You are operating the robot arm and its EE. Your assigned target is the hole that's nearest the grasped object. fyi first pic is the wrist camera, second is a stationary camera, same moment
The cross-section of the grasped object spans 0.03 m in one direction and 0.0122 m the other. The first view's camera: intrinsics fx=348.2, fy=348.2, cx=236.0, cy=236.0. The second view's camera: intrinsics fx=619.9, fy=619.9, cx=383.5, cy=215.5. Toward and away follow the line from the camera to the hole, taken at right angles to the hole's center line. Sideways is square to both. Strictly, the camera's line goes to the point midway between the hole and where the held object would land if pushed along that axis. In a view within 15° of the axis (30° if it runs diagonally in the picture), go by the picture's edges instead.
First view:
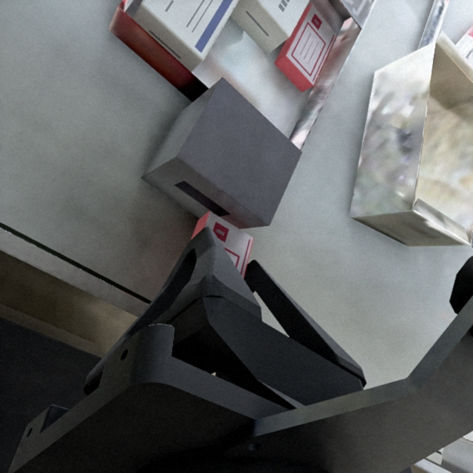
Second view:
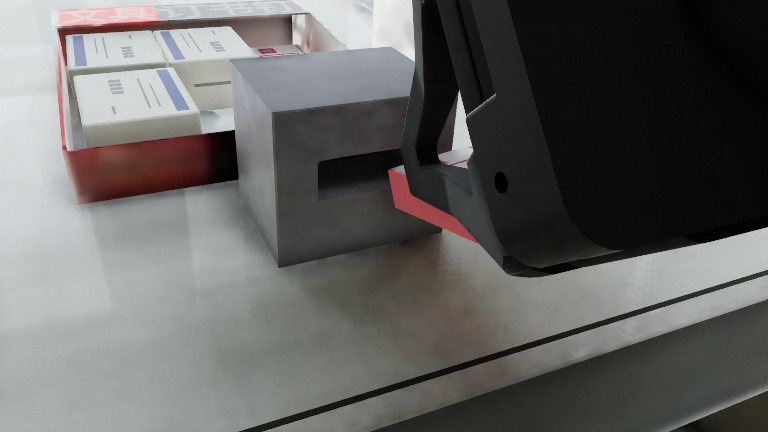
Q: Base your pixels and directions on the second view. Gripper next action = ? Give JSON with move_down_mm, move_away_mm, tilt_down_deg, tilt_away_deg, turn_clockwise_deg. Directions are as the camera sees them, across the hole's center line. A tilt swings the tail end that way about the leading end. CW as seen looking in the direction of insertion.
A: {"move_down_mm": 13.9, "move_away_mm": -15.3, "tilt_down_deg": 12, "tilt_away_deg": 14, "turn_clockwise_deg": 7}
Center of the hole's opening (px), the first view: (202, 199)
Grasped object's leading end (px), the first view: (226, 228)
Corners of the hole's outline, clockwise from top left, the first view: (173, 184), (184, 180), (231, 214), (219, 216)
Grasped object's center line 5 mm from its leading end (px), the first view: (224, 236)
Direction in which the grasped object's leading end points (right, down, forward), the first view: [0.23, -0.80, 0.55]
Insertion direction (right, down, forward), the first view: [0.41, -0.86, 0.30]
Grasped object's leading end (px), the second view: (434, 175)
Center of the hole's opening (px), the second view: (366, 173)
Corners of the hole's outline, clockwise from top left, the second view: (317, 160), (413, 146), (410, 184), (317, 201)
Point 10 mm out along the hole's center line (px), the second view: (380, 188)
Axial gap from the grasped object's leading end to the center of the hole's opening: 5.2 mm
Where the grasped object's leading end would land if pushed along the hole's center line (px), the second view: (426, 168)
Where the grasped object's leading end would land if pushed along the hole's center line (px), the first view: (230, 220)

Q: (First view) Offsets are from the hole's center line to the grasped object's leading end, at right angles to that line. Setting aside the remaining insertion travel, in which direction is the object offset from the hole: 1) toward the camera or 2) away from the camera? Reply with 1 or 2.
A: 2

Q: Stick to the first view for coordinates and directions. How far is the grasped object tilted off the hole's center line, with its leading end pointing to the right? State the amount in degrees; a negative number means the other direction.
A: -6.3

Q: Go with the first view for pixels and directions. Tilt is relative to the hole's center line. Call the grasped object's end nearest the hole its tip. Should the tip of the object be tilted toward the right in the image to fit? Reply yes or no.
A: yes

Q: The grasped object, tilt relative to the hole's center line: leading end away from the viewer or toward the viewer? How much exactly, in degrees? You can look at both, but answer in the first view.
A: Away, 17.0°
